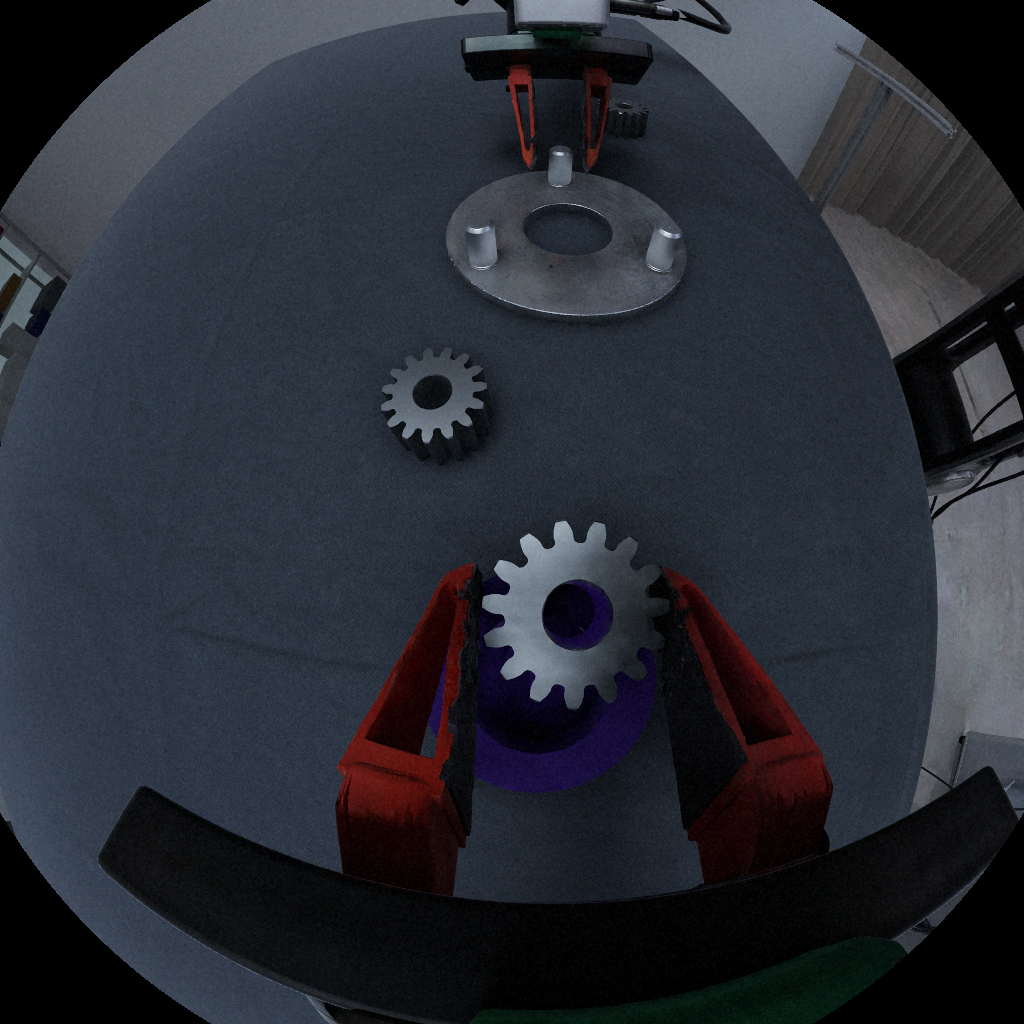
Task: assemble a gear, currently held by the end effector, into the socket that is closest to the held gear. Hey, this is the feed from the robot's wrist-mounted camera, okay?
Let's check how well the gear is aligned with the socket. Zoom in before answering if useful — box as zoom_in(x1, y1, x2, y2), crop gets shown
zoom_in(310, 380, 840, 910)
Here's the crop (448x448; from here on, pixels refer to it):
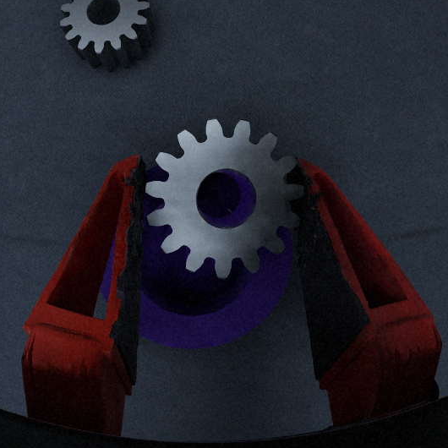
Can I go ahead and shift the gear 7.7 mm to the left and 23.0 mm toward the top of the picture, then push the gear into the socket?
Not yet. That move goes the wrong way. Shift the gear 7.7 mm to the left and 23.0 mm toward the bottom of the picture. Then slide it straight in.
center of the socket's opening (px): (193, 259)
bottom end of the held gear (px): (217, 195)
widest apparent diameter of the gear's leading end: 128 px
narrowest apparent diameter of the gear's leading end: 125 px
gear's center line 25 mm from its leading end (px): (226, 198)
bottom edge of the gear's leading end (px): (217, 258)
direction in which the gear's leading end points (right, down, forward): [0.05, 0.20, 0.98]
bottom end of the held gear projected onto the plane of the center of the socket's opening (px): (215, 194)
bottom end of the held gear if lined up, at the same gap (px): (194, 263)
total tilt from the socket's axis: 1 degree
